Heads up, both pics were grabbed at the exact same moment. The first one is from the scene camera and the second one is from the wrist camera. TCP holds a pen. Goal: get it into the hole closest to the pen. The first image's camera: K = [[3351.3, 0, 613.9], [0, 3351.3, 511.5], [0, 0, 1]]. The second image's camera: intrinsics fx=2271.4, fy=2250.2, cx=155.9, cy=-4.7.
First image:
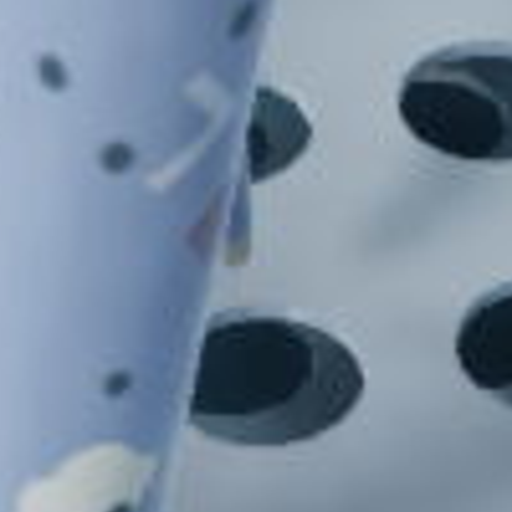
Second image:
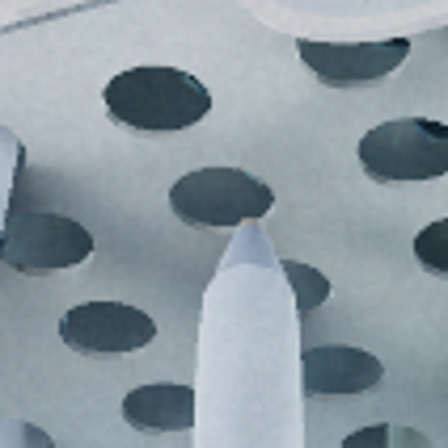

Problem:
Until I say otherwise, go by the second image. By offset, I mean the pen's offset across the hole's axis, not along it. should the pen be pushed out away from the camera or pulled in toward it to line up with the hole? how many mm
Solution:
pushed out away from the camera, 3 mm
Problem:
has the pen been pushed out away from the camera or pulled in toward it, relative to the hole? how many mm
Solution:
pulled in toward the camera, 3 mm
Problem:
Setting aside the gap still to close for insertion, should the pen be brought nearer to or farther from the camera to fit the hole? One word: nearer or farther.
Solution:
farther
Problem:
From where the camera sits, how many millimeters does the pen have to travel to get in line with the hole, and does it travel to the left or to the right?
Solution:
3 mm, to the left
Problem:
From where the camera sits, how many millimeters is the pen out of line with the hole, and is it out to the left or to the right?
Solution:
3 mm, to the right
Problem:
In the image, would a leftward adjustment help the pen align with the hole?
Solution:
Yes
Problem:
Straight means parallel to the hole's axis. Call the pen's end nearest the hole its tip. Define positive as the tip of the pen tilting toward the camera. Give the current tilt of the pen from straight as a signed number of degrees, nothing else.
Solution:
-16
